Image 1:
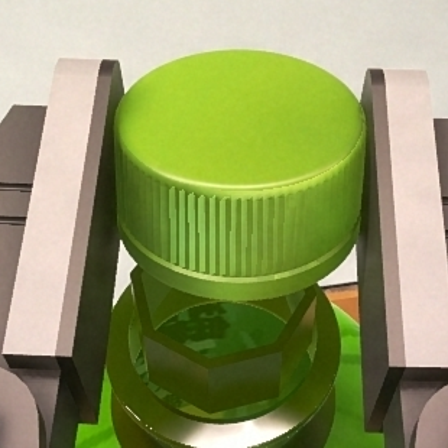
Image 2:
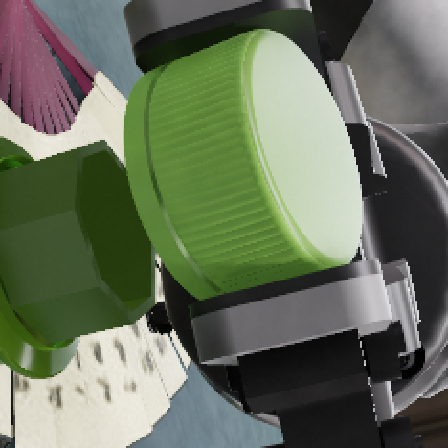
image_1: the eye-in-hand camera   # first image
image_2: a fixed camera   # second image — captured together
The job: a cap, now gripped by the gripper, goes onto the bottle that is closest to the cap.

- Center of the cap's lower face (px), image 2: (197, 185)
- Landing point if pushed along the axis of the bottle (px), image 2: (108, 211)
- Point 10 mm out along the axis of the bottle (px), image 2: (190, 208)
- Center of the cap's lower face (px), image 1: (239, 214)
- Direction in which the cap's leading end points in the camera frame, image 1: [-0.02, 0.83, 0.56]
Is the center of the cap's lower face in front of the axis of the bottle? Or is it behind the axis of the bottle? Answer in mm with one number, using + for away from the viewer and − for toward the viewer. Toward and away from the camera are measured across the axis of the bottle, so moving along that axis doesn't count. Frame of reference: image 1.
2
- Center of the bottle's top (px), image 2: (119, 228)
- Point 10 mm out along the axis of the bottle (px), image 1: (222, 239)
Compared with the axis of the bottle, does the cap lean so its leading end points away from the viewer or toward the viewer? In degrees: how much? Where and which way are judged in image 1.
Toward, 12°
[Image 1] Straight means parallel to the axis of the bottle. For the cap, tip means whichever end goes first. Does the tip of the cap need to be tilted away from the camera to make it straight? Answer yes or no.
yes
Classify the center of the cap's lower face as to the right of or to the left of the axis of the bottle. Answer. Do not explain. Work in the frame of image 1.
Right
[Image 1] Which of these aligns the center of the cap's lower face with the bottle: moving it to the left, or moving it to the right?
Left
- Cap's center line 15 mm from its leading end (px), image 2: (304, 148)
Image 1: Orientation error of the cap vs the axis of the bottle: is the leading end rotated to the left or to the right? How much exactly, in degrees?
0°
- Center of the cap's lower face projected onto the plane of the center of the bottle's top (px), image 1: (238, 269)
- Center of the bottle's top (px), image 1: (222, 284)
